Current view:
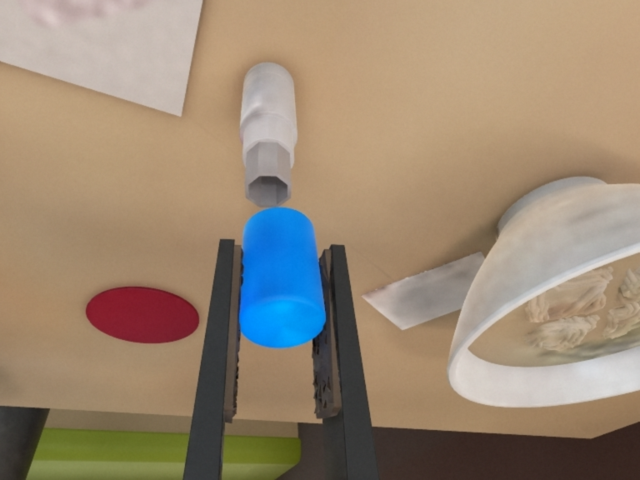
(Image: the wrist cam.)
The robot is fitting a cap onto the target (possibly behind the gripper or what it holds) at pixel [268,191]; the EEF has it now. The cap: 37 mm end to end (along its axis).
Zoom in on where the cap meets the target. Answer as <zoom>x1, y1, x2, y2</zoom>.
<zoom>130, 50, 430, 350</zoom>
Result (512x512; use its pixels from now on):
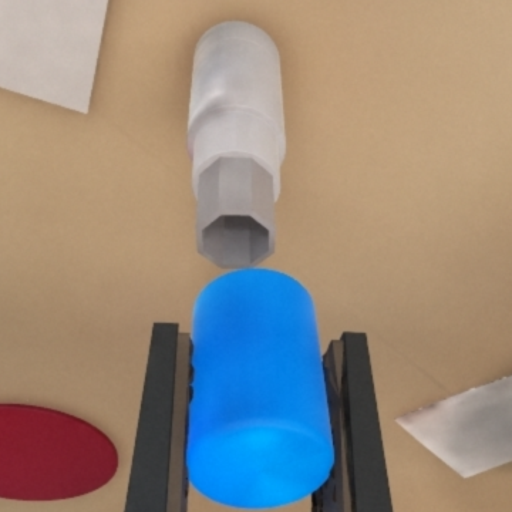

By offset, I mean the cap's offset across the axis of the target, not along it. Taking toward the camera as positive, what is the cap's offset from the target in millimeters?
4 mm

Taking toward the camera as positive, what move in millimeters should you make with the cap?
-4 mm

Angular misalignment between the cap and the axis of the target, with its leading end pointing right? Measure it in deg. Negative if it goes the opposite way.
-1

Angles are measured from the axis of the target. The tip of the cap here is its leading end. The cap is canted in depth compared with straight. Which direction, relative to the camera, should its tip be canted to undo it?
Toward the camera

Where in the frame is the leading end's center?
(254, 314)

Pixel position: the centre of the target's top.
(236, 240)

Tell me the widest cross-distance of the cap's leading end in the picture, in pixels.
121 px

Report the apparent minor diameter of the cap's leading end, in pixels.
89 px

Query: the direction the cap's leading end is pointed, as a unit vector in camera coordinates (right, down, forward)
[-0.10, -0.68, 0.72]

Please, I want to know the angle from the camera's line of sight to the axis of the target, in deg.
42 degrees

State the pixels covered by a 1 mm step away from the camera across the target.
3.3

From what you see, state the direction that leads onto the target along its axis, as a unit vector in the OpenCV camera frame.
[-0.08, -0.75, 0.65]

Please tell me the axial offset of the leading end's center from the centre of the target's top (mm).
26 mm

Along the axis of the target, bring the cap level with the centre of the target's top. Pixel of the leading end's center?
(253, 229)

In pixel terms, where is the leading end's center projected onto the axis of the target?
(235, 326)
